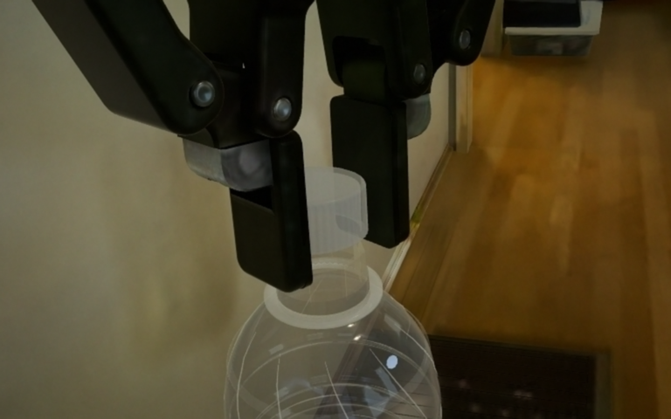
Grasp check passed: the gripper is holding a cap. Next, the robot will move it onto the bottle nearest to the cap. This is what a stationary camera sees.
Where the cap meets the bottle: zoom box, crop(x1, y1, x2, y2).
crop(270, 150, 440, 320)
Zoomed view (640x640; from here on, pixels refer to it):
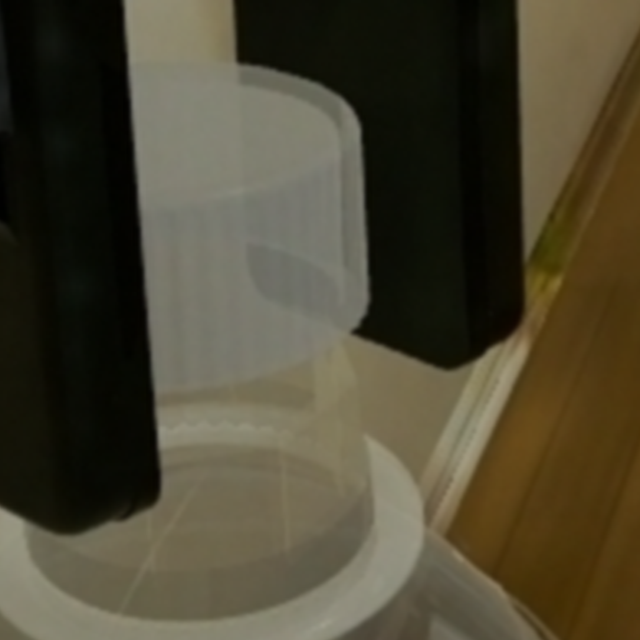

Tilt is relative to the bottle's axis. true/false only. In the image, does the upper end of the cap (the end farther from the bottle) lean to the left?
false

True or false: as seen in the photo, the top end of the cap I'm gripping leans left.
False

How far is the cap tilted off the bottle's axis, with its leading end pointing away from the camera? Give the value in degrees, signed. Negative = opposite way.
-7

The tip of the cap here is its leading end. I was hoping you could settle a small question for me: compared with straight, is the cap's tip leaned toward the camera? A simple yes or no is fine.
Yes

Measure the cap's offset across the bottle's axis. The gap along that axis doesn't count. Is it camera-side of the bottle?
No.

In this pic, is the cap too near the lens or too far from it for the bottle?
Too far

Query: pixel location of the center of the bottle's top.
(186, 371)

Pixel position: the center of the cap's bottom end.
(157, 306)

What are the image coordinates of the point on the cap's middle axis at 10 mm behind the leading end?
(149, 170)

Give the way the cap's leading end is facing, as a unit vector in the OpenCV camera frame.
[0.04, 0.93, 0.36]

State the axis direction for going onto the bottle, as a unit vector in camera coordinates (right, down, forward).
[0.06, 0.88, 0.47]

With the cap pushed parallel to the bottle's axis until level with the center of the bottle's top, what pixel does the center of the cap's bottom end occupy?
(162, 362)
